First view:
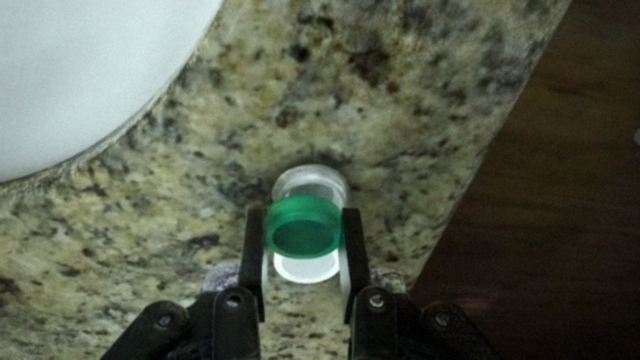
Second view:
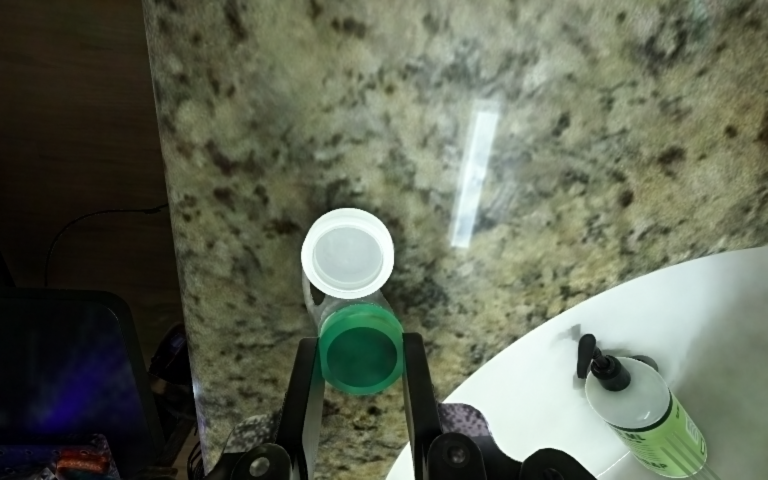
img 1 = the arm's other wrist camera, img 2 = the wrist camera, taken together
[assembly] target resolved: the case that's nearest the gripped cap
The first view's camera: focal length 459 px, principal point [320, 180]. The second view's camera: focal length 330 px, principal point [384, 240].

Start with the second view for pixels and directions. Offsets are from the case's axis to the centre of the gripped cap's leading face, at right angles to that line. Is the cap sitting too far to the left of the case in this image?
No
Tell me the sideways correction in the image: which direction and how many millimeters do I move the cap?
Left, 3.5 mm
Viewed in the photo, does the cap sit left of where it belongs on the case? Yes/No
No
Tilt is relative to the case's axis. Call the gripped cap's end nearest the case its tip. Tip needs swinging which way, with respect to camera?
Toward the camera.
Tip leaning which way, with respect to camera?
Away from the camera.
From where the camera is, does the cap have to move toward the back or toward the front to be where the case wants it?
back
